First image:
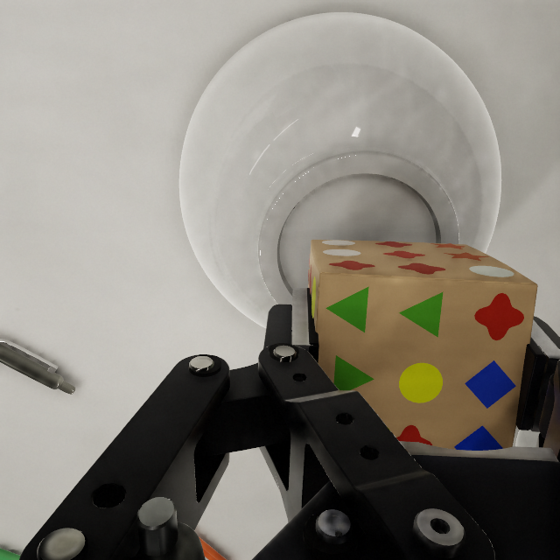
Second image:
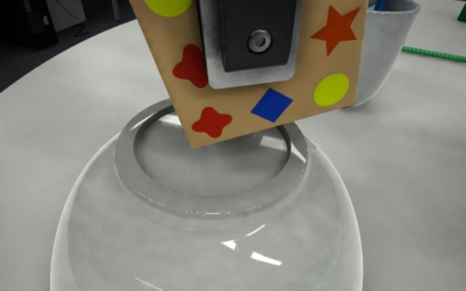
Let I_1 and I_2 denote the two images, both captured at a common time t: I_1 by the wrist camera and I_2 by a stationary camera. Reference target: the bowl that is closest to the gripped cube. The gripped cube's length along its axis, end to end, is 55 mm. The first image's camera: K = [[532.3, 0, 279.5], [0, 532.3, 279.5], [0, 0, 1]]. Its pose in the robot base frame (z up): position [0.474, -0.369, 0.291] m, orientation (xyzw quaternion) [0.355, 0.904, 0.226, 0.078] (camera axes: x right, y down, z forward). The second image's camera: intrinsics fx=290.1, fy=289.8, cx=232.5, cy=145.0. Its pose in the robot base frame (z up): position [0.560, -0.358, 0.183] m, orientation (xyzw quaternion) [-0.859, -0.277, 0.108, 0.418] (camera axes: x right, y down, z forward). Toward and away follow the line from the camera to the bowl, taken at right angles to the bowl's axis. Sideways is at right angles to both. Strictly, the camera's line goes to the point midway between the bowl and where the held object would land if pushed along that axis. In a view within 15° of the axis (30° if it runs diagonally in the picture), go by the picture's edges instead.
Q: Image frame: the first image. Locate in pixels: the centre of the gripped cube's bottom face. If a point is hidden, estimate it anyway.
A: (382, 316)
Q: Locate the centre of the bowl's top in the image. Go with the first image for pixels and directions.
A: (357, 250)
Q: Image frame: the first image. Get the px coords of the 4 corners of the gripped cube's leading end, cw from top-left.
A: (310, 238), (467, 243), (451, 389), (303, 383)
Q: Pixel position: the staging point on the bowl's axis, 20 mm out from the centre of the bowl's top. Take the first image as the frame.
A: (366, 274)
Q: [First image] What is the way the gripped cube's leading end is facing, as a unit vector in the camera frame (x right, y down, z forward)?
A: [0.02, -0.24, 0.97]
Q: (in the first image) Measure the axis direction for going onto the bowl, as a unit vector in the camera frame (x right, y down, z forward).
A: [-0.02, -0.46, 0.89]
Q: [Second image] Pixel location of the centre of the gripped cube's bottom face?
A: (252, 85)
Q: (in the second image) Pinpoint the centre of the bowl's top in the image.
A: (213, 143)
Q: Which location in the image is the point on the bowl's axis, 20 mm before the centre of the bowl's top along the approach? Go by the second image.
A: (213, 98)
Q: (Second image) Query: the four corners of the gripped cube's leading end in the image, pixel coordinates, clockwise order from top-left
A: (180, 70), (295, 40), (355, 107), (191, 152)
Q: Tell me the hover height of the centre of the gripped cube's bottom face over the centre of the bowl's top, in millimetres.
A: 20.3 mm
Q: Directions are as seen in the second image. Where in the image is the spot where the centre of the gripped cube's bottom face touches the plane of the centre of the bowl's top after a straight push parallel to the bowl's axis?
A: (248, 129)
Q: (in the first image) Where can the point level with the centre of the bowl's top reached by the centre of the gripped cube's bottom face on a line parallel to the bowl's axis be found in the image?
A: (372, 288)
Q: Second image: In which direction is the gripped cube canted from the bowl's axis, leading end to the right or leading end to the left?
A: right
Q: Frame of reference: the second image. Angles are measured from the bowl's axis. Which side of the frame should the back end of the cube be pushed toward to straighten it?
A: Right
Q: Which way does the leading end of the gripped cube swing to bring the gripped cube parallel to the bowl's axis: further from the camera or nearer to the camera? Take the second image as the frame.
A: nearer
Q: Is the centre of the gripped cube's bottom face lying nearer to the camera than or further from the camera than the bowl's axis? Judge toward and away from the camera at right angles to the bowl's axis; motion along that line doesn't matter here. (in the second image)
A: further
